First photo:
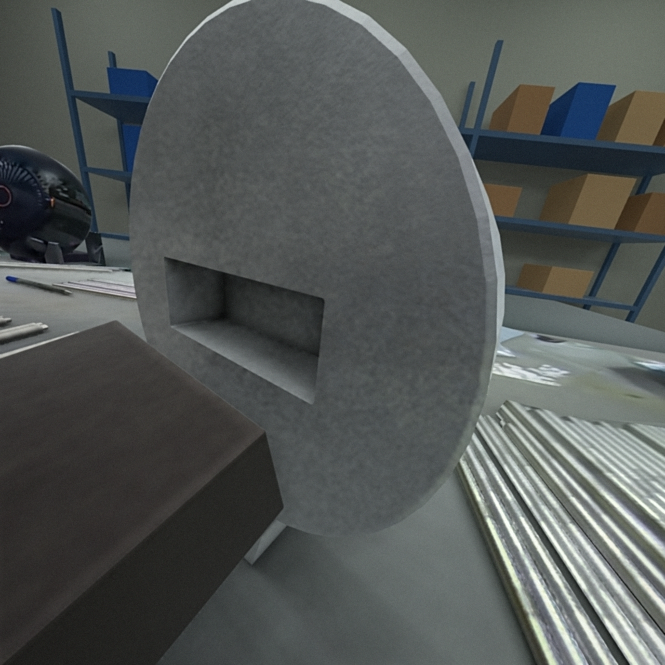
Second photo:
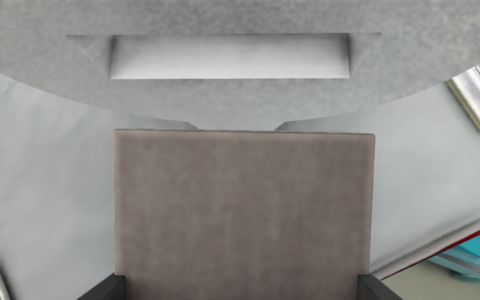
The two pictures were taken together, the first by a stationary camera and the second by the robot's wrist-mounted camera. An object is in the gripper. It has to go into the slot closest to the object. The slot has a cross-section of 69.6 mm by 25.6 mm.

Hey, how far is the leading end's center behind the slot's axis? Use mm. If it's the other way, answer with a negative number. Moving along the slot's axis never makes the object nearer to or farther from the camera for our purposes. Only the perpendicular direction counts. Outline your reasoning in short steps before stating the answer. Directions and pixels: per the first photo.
The first photo: leading end at (186, 396), slot at (224, 317)
The second photo: leading end at (244, 130), slot at (225, 59)
Let g be the gap along the axis, d the offset away from the first photo's camera, and s the offset downward in the first photo
s ≈ 17.9 mm
In the first photo it looks 13.2 mm out along the axis: 0.86 g + 0.51 d - 0.07 s = 13.2
In the second photo it looks 5.9 mm across the axis (right is positive): -0.85 d + 0.53 s = 5.9
Solving: g = 14.3 mm, d = 4.2 mm
Answer: +4.2
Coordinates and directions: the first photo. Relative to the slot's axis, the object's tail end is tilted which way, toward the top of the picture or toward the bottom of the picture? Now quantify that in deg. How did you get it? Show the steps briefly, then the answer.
Leading end at (186, 396)
20 mm back along its center line: (90, 454)
If it were straight, that would be at (81, 437)
The difference has a component of 20.8 px toward the bottom of the picture
At about 4.93 px/mm, that's 20.8 / 4.93 = 4.2 mm
Its tail end leans asin(4.2 / 20) = 12° that way, so its leading end points toward the top of the picture
Answer: down, 12 degrees
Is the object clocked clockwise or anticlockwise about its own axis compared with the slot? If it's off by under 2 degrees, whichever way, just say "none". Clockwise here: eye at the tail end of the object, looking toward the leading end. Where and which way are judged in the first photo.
none
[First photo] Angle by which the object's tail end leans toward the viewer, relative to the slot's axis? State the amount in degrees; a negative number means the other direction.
-8
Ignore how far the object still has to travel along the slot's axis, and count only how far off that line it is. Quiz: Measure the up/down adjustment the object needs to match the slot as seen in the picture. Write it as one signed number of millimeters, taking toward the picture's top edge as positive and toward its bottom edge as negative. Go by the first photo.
+17.9 mm
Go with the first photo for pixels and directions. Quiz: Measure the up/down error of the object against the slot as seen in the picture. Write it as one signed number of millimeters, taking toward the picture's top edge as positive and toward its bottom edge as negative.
-17.9 mm
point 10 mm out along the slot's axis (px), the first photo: (189, 323)
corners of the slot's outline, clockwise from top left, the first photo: (163, 256), (324, 298), (313, 405), (170, 326)
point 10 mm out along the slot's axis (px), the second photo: (224, 97)
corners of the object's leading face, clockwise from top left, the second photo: (112, 128), (141, 127), (349, 131), (376, 133)
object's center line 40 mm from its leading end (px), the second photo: (241, 261)
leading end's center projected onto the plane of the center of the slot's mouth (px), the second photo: (244, 84)
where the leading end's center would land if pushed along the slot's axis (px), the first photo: (234, 377)
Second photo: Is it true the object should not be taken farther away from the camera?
Yes
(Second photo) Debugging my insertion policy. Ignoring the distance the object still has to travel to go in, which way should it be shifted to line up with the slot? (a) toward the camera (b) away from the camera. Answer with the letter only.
a
